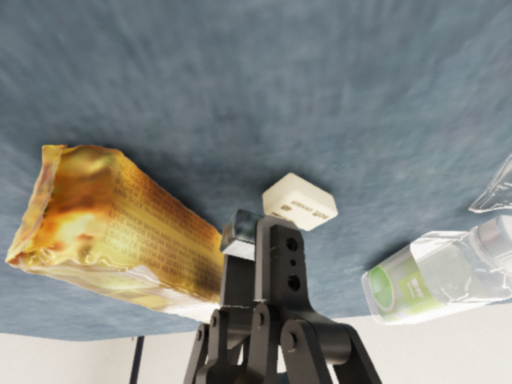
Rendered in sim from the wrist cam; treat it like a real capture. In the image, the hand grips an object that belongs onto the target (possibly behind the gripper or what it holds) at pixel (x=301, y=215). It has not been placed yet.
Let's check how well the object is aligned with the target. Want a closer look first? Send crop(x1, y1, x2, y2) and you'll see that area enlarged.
crop(90, 50, 390, 350)
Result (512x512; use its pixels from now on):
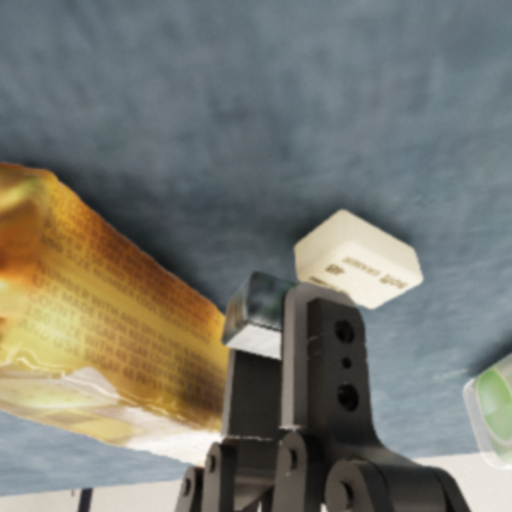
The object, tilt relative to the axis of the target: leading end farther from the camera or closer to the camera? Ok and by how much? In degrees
3 degrees closer
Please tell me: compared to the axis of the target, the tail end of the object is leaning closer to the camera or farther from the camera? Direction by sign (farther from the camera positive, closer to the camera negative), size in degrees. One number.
3
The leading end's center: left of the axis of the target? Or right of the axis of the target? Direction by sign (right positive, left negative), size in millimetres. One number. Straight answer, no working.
-24.7
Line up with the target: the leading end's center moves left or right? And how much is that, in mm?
24.7 mm right
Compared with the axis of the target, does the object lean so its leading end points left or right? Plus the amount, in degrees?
10 degrees right
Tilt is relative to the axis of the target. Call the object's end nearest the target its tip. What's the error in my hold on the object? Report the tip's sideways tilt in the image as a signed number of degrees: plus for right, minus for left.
10°
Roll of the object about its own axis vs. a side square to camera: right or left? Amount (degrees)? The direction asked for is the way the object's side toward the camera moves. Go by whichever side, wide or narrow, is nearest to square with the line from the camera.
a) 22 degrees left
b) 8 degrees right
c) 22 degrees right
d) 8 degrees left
c
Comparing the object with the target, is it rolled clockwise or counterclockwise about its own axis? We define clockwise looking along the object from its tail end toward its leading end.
counterclockwise
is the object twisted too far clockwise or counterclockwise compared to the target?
counterclockwise
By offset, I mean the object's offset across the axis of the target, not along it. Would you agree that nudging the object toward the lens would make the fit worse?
Yes
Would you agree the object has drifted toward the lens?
Yes
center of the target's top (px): [361, 281]
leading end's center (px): [290, 299]
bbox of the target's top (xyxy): [295, 243, 425, 311]
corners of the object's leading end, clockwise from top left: [254, 266], [359, 298], [319, 325], [227, 299]
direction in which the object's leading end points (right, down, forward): [0.11, -0.83, 0.55]
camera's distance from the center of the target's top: 14.7 cm
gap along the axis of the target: 8.3 mm
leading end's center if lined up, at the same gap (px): [365, 302]
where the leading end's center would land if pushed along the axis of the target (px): [289, 278]
